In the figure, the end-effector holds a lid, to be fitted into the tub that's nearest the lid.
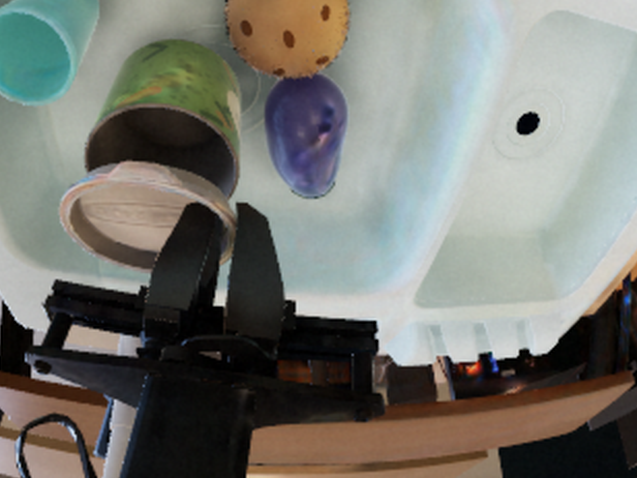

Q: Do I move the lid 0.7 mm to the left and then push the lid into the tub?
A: Not yet. Tilt the lid's rear end 10° nearer to the camera, pivoting on its leading end. Then make that move, and guide it straight in.
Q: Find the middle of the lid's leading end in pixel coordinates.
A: (152, 210)
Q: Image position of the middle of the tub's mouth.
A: (160, 170)
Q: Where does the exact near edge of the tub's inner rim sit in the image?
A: (174, 109)
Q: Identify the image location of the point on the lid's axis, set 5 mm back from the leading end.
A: (150, 222)
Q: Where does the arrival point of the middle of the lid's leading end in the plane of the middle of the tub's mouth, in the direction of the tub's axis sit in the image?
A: (161, 170)
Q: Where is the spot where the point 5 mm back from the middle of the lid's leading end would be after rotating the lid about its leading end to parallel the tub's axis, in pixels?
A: (150, 220)
